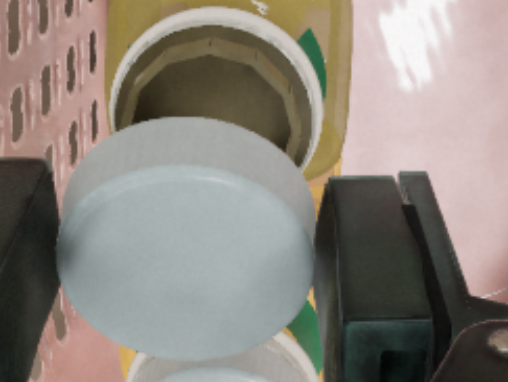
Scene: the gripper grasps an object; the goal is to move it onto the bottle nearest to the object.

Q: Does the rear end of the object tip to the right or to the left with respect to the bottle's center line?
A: Right

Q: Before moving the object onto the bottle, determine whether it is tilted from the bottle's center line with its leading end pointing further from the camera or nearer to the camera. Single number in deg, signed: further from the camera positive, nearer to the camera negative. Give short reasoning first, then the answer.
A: If it were straight, the object would be seen about 22° from end-on
It's seen about 39° from end-on
Its rear end leans 39 - 22 = 17° further from the camera, so its leading end points nearer to the camera
=> -17

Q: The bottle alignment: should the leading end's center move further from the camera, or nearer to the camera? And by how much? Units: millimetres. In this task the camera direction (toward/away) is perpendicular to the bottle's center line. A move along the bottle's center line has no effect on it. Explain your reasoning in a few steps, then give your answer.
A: Leading end at (188, 220), bottle at (208, 135)
Gap along the axis ≈ 34.4 mm
Pushed straight on, it lands at (207, 153)
Its miss has a component of 17.3 px further from the camera
Scale that way ≈ 5.18 px/mm
Offset = 17.3 / 5.18 = 3.3 mm
=> Nearer, 3.3 mm
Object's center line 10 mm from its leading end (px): (185, 262)
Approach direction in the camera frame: [0.09, -0.12, 0.99]
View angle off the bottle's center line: 17 degrees
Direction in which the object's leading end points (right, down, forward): [0.05, -0.42, 0.91]
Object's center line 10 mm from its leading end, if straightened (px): (182, 244)
